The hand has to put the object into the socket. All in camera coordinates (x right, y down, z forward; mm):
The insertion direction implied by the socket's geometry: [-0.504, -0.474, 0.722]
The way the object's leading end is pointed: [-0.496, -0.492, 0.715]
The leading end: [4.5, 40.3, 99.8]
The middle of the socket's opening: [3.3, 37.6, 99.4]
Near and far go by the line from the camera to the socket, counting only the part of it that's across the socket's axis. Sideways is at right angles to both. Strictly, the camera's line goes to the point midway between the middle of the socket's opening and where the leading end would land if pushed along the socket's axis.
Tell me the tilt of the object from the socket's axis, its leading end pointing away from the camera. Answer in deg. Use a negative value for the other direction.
-1
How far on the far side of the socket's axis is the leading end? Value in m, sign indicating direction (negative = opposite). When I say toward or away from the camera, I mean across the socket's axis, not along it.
0.002
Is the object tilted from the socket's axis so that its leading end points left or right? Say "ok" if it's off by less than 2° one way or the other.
ok
